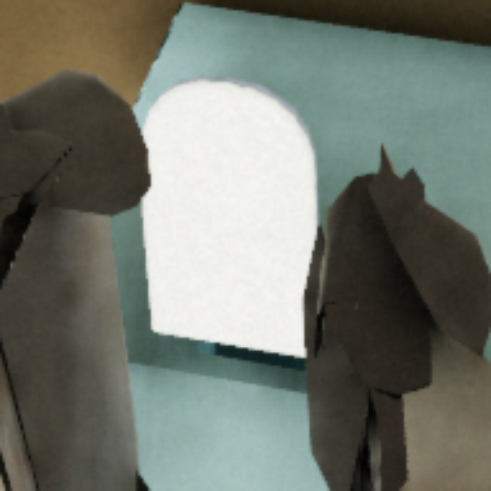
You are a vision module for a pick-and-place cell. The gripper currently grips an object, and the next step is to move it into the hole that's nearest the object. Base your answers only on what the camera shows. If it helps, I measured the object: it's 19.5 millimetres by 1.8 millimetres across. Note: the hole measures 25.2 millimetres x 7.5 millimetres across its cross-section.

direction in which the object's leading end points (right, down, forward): [-0.03, 0.64, 0.77]
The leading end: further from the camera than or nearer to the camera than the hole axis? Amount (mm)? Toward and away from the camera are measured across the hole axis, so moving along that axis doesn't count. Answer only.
nearer, 0.7 mm
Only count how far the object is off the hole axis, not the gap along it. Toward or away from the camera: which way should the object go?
Away from the camera
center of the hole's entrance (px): [304, 346]
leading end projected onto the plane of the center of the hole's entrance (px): [233, 349]
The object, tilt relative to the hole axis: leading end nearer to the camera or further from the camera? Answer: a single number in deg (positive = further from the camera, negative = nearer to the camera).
-1
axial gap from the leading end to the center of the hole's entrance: 1.6 mm
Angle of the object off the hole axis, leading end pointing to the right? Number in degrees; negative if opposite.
0
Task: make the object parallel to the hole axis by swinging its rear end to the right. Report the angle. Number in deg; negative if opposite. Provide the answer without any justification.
0
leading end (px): [233, 340]
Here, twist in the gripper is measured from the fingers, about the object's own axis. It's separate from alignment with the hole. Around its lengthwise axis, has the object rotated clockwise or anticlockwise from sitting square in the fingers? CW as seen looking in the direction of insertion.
clockwise
